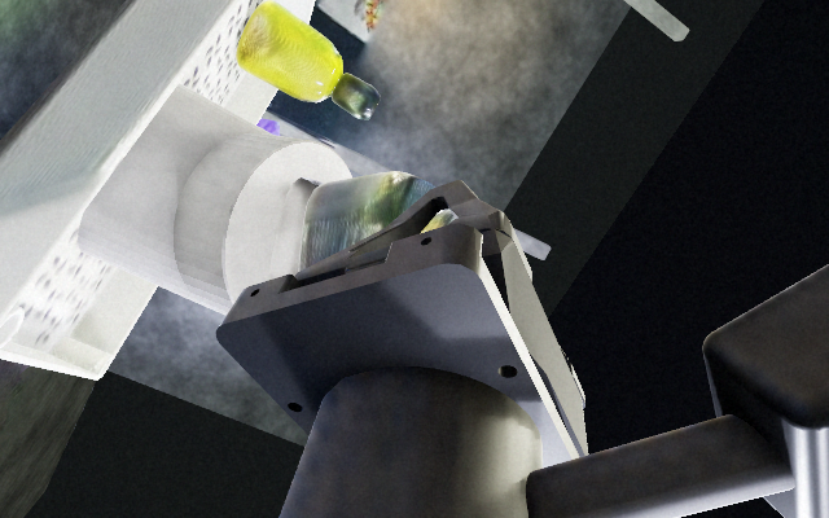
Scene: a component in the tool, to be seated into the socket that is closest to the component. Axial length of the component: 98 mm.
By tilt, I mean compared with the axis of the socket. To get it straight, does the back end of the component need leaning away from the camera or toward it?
Away from the camera
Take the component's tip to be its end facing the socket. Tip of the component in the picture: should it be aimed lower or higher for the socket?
higher
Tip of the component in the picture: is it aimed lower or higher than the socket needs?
lower
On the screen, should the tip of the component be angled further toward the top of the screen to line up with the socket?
Yes
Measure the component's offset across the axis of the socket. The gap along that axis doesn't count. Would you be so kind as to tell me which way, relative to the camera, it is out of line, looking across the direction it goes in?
Away from the camera
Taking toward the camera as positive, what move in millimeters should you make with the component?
4.7 mm
